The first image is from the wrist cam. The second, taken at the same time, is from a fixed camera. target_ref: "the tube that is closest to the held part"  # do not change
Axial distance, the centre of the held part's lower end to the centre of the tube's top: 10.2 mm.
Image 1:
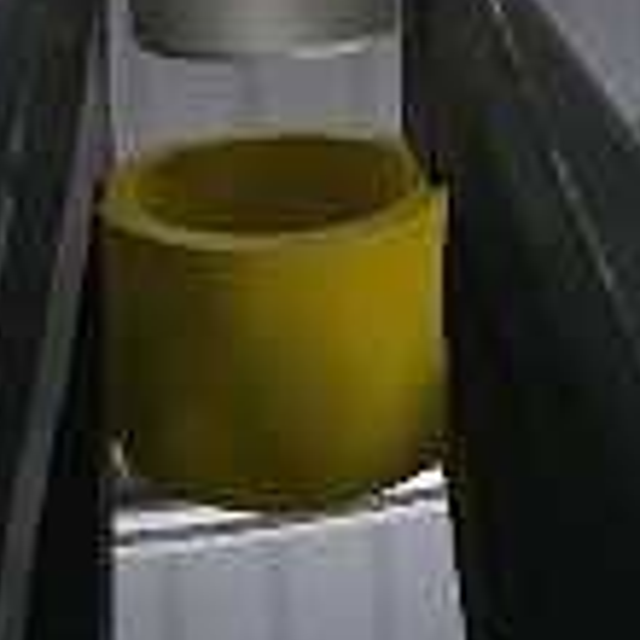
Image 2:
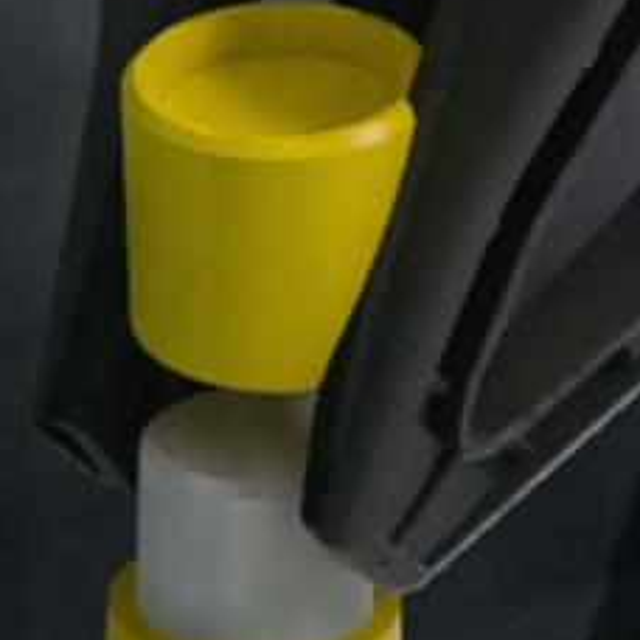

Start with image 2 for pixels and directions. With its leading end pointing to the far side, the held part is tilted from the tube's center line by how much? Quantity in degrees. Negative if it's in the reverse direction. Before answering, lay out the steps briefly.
If it were straight, the held part would be seen about 64° from end-on
It's seen about 60° from end-on
Its back end leans 64 - 60 = 4° to the near side, so its leading end points to the far side
Answer: 4
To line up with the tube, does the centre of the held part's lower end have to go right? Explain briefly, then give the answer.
Leading end at (287, 311), tube at (259, 434)
Gap along the axis ≈ 10.2 mm
Pushed straight on, it lands at (283, 422)
Its miss has a component of 23.5 px right
Scale that way ≈ 12.13 px/mm
Offset = 23.5 / 12.13 = 1.9 mm
Answer: no
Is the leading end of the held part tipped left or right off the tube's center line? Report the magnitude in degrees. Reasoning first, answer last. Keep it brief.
Leading end at (287, 311)
20 mm back along its center line: (281, 97)
If it were straight, that would be at (294, 88)
The difference has a component of 12.7 px left
At about 12.37 px/mm, that's 12.7 / 12.37 = 1.0 mm
Its back end leans asin(1.0 / 20) = 3° that way, so its leading end points right
Answer: right, 3°
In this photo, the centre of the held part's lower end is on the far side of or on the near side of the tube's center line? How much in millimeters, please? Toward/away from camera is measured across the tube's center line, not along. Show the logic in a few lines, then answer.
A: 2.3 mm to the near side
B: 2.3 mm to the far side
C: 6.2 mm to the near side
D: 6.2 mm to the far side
Image 2: leading end at (287, 311), tube at (259, 434)
Image 1: leading end at (272, 181), tube at (264, 41)
Let g be the gap along the axis, d the offset away from image 2's camera, and s the offset to the right in image 2
s ≈ 1.9 mm
In image 2 it looks 10.2 mm out along the axis: 0.89 g + 0.45 d = 10.2
In image 1 it looks 0.0 mm across the axis (right is positive): -0.64 d + 0.76 s = 0.0
Solving: g = 10.3 mm, d = 2.3 mm
Answer: B
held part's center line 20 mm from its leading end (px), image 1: (286, 408)
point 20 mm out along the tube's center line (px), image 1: (277, 288)
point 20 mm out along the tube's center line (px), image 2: (266, 214)
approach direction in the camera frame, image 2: [-0.05, 0.91, 0.41]
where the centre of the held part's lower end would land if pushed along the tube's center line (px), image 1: (265, 48)
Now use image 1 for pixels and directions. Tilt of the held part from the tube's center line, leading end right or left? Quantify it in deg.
left, 1°
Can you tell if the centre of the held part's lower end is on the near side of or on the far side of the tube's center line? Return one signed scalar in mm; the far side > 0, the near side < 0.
-3.0
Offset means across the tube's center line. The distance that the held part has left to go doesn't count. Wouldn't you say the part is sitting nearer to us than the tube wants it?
Yes
